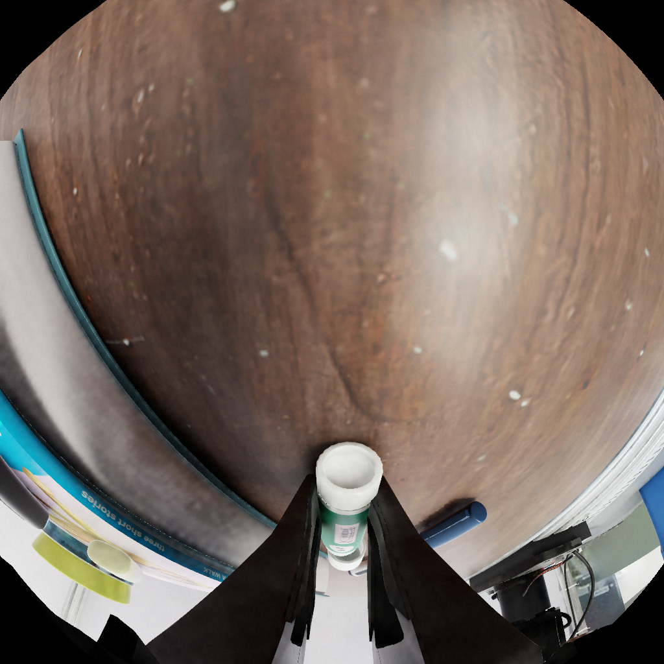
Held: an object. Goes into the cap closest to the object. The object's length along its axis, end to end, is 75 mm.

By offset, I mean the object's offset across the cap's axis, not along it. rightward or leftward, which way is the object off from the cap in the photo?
leftward
